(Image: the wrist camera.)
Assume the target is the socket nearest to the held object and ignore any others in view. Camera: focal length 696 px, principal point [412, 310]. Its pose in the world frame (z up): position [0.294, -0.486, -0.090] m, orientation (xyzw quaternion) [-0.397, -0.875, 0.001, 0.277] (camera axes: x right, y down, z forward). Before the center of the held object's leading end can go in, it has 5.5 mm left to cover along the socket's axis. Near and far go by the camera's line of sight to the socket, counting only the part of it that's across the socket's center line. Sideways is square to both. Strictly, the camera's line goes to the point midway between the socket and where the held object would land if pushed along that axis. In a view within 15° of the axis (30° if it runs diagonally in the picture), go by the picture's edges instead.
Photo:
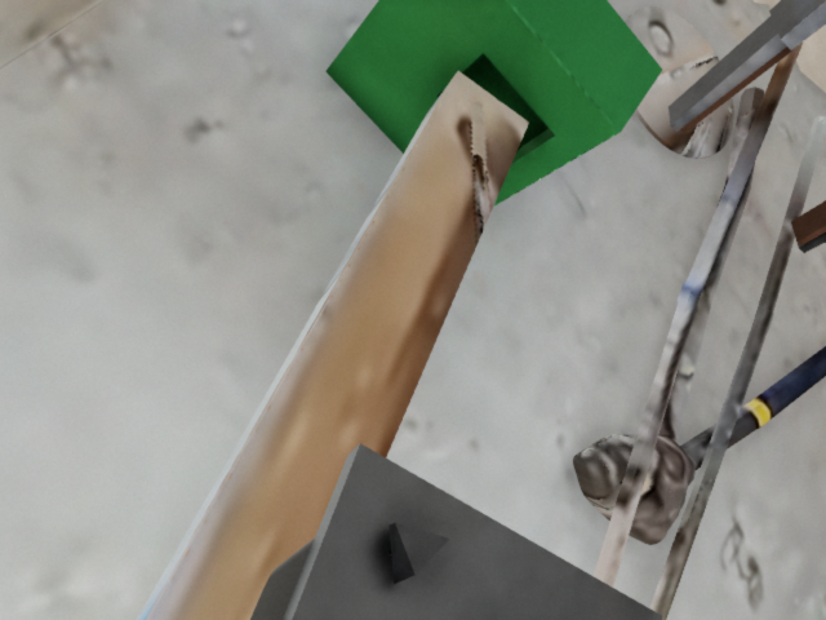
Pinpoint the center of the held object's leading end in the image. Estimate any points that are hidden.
[477, 117]

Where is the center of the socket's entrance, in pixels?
[494, 115]

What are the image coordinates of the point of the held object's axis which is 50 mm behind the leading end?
[416, 225]

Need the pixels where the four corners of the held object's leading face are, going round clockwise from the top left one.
[459, 68], [529, 122], [493, 160], [427, 111]

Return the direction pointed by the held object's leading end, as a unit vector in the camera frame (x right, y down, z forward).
[0.38, -0.73, 0.56]

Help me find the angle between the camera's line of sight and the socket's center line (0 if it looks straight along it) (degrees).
45°

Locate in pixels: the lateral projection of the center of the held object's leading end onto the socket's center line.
[485, 125]

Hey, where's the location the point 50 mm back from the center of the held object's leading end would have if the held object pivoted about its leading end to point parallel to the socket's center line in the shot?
[387, 220]

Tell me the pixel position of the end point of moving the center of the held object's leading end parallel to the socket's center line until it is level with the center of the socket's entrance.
[485, 107]

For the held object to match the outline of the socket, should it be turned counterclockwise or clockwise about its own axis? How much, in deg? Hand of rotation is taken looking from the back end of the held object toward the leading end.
Clockwise, 8°

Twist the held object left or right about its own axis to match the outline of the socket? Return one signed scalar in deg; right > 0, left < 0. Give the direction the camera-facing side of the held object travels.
8

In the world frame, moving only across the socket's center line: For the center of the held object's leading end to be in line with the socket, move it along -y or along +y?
+y

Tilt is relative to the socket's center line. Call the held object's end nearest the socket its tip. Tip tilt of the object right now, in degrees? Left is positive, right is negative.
+8°

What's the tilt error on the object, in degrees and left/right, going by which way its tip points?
8° left

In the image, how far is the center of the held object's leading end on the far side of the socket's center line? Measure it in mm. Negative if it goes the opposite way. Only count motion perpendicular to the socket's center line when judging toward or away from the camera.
0

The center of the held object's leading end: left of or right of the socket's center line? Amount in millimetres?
Left, 4 mm

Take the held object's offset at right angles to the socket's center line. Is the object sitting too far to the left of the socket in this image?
Yes

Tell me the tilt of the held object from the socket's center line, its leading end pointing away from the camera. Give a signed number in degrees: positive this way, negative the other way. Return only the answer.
7

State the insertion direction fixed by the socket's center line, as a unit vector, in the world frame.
[-1.00, 0.00, 0.00]

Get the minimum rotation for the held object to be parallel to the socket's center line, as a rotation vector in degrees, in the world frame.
[0, 8, -7]

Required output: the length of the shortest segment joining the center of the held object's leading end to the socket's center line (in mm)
4 mm
